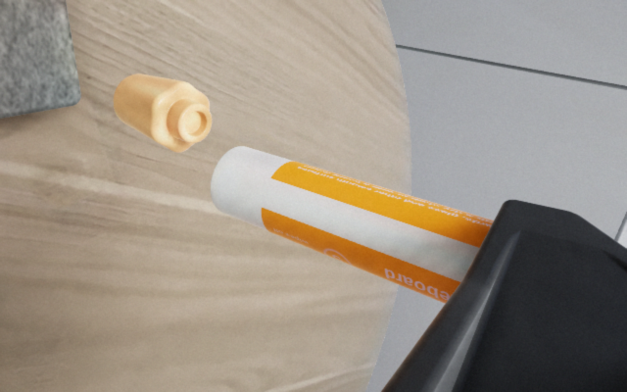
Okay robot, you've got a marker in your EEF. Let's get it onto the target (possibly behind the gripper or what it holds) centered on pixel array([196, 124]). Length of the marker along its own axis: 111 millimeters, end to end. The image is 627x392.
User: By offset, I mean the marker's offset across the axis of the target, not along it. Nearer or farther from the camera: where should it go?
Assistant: nearer
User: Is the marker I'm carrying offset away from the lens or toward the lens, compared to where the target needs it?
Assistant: It's offset away from the lens.
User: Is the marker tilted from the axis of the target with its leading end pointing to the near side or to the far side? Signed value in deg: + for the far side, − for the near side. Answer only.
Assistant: -4
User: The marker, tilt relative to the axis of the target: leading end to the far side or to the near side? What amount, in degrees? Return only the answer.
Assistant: near side, 4 degrees
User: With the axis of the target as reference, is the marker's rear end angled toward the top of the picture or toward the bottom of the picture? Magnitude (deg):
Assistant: up, 4 degrees
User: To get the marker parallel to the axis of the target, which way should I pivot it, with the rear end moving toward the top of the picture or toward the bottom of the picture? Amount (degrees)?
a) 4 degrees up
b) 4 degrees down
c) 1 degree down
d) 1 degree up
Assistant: b
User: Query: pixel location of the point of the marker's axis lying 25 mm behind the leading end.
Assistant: [315, 208]
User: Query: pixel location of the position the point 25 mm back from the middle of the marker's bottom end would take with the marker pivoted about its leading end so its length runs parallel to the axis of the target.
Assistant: [309, 214]
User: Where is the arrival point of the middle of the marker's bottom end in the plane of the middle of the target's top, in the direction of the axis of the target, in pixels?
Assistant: [194, 160]
